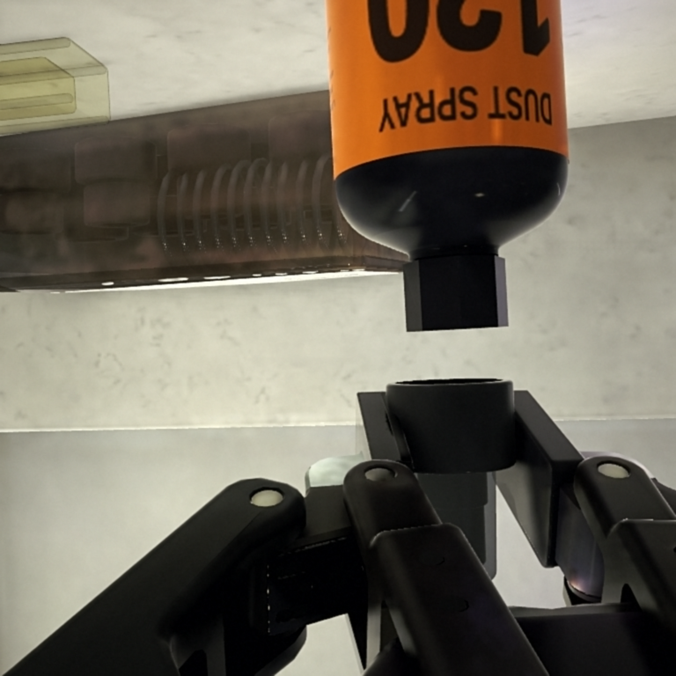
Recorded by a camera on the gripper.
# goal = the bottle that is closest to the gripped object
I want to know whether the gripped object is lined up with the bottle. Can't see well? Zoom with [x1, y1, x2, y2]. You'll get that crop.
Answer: [290, 260, 580, 550]
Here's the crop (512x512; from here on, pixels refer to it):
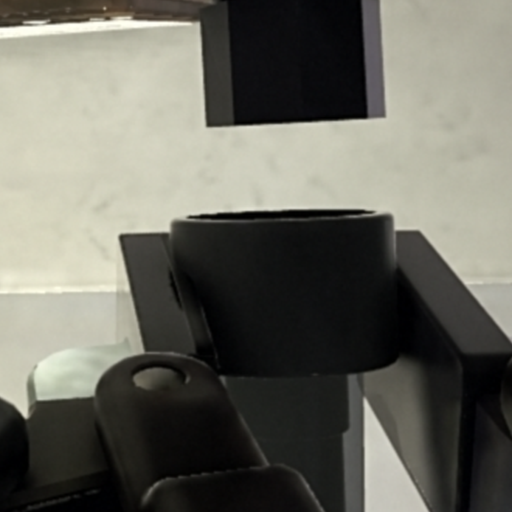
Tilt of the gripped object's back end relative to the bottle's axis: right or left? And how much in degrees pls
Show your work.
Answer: Leading end at [280, 214]
20 mm back along its center line: [286, 385]
If it were straight, that would be at [289, 384]
The difference has a component of 2.8 px left
At about 8.64 px/mm, that's 2.8 / 8.64 = 0.3 mm
Its back end leans asin(0.3 / 20) = 1° that way, so its leading end points right
Answer: Left, 1 degree
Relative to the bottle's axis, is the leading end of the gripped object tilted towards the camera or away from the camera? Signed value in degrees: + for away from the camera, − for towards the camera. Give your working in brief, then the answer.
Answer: Leading end at [280, 214]
20 mm back along its center line: [286, 385]
If it were straight, that would be at [289, 384]
The difference has a component of 0.8 px towards the camera
At about 1.7 px/mm, that's 0.8 / 1.7 = 0.5 mm
Its back end leans asin(0.5 / 20) = 1° that way, so its leading end points away from the camera
Answer: 1
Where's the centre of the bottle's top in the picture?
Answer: [294, 122]
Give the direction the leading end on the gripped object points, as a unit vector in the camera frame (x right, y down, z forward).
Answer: [-0.04, -1.00, 0.01]
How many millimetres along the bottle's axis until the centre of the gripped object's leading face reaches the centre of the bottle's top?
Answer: 10.6 mm
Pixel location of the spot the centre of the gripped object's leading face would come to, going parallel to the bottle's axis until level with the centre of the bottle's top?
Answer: [275, 123]
